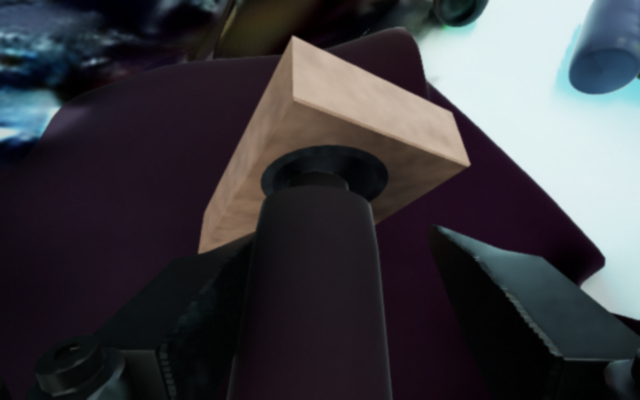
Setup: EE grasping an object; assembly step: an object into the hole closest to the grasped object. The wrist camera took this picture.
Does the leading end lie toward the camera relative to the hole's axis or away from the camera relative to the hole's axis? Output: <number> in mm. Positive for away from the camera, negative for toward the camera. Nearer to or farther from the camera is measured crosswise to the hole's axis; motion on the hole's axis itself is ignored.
-6
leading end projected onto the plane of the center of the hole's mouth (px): [316, 176]
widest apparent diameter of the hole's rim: 106 px
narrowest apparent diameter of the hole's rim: 56 px
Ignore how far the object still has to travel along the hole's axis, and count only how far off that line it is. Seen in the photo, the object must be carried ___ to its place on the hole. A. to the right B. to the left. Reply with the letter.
A
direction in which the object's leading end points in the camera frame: [0.02, -0.90, 0.43]
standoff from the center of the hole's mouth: 3 mm
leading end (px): [317, 184]
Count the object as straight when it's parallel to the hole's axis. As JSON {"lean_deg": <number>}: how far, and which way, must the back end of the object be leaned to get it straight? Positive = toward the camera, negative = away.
{"lean_deg": 3.8}
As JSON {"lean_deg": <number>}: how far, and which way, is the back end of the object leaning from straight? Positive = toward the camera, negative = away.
{"lean_deg": -3.8}
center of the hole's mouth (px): [324, 185]
